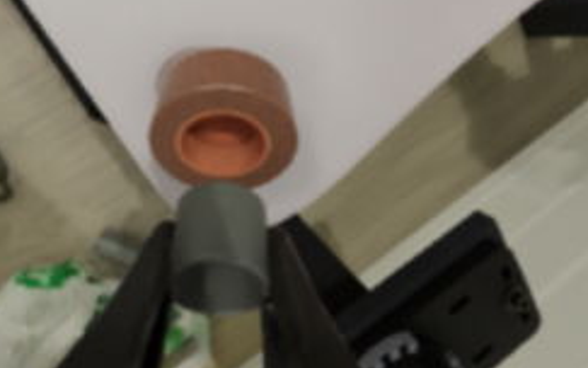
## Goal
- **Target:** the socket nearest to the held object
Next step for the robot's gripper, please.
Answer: Swing the held object's tail end 4° farther from the camera, pivoting on its leading end. Then slide it straight in.
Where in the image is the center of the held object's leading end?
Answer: (220, 212)
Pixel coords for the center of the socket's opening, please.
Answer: (222, 146)
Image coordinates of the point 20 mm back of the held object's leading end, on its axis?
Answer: (217, 281)
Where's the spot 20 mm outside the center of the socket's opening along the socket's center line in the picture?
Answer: (220, 194)
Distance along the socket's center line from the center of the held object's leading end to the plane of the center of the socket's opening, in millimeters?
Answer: 26.1 mm
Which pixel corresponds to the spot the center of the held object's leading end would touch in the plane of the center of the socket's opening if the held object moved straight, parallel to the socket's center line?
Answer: (223, 146)
